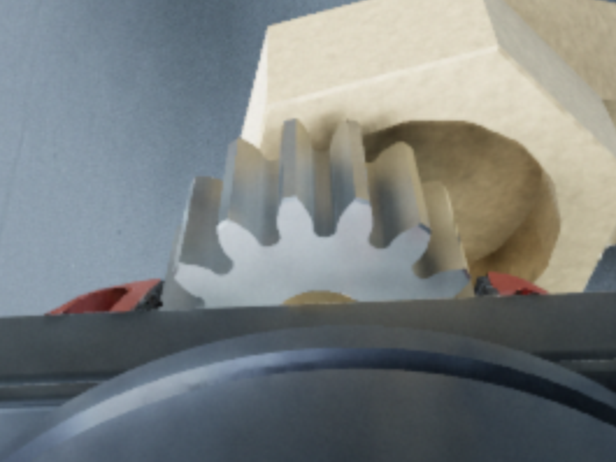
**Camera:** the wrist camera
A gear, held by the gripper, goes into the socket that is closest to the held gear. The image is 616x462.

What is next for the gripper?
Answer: Swing the gear's back end 9° farther from the camera, pivoting on its leading end. Move the gear 16.9 mm right and 6.3 mm farther from the camera. Then guide it straight in.
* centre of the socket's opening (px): (425, 235)
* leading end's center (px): (317, 246)
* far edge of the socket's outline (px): (432, 333)
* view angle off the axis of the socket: 38°
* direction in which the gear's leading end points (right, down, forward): [-0.03, -0.48, 0.88]
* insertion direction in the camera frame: [-0.04, -0.60, 0.80]
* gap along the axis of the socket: 7.9 mm
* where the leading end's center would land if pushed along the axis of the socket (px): (315, 214)
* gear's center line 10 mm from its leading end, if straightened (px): (318, 289)
